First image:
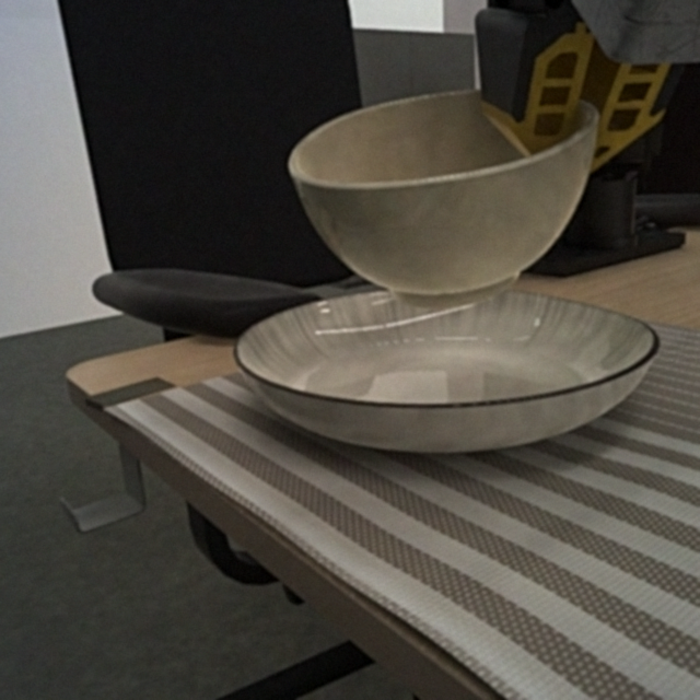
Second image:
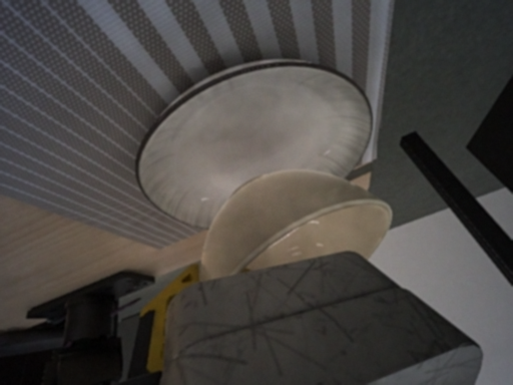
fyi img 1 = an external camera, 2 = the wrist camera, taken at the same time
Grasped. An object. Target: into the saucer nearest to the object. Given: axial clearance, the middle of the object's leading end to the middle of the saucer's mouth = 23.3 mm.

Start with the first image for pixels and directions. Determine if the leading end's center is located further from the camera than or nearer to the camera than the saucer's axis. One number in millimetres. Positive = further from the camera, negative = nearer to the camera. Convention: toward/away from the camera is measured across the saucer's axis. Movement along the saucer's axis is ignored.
7
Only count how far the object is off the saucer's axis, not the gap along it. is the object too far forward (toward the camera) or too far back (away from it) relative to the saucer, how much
too far back, 7 mm
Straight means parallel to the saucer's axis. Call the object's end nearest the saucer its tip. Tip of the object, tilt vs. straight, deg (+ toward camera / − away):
-16°
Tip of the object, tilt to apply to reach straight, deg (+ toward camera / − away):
16°
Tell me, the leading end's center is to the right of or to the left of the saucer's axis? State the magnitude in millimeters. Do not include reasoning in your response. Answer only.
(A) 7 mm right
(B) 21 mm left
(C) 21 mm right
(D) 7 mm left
A
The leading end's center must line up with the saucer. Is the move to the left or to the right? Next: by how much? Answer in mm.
7 mm left
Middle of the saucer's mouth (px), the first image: (438, 333)
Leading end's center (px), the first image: (452, 279)
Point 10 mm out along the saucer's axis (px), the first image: (437, 312)
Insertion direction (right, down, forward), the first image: [0.06, 0.96, 0.29]
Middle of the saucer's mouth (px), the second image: (261, 174)
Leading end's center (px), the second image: (258, 203)
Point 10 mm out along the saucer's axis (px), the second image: (264, 184)
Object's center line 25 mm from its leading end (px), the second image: (274, 227)
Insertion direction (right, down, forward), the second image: [-0.25, -0.81, 0.53]
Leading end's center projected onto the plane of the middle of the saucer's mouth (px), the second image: (250, 179)
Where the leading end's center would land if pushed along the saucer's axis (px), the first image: (453, 329)
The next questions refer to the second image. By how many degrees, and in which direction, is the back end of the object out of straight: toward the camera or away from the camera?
10°, toward the camera
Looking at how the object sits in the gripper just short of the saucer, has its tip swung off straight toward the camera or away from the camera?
Its tip has swung 10° away from the camera.
